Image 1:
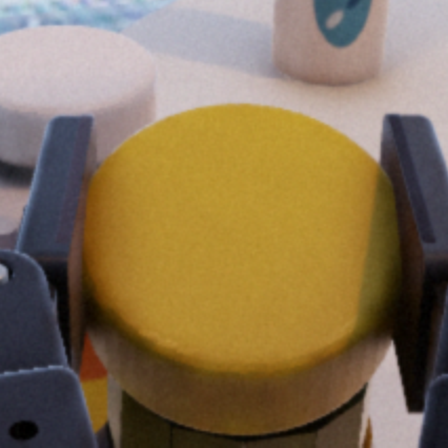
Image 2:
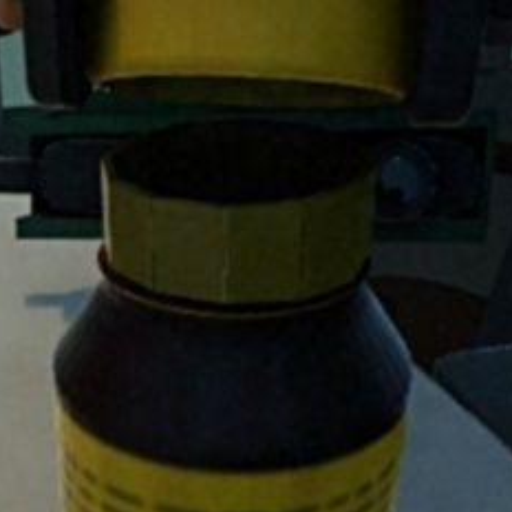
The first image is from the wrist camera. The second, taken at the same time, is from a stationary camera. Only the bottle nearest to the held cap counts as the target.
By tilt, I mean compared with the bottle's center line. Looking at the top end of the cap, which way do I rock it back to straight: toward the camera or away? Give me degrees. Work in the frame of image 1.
Away from the camera, 20°

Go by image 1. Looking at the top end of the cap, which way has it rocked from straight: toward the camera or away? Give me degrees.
Toward the camera, 20°

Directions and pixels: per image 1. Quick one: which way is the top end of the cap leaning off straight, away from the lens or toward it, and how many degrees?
Toward the lens, 20°

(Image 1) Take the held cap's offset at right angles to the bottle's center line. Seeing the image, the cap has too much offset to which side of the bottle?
The left

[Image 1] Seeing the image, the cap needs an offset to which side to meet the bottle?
The right

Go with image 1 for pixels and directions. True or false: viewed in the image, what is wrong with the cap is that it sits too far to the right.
False
